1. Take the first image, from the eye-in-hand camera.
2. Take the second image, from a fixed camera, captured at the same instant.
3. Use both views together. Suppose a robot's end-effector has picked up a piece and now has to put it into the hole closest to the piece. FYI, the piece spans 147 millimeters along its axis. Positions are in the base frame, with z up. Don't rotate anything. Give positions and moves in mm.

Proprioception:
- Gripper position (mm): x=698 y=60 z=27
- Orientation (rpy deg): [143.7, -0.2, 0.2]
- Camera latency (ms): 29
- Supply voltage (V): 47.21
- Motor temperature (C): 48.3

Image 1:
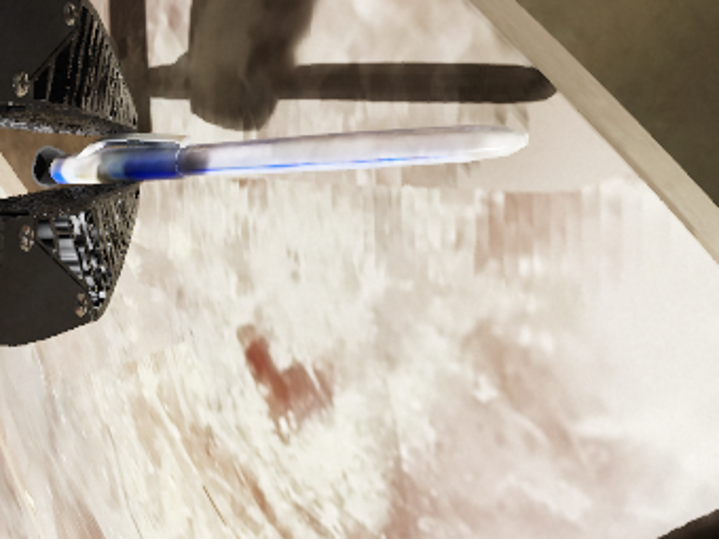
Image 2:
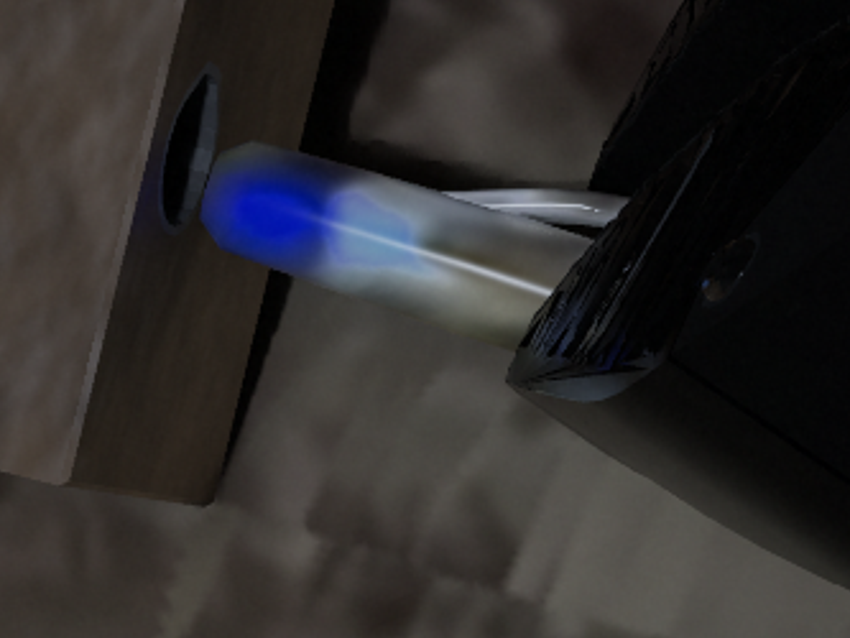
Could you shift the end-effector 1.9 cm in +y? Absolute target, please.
x=698 y=79 z=27
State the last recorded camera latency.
29 ms
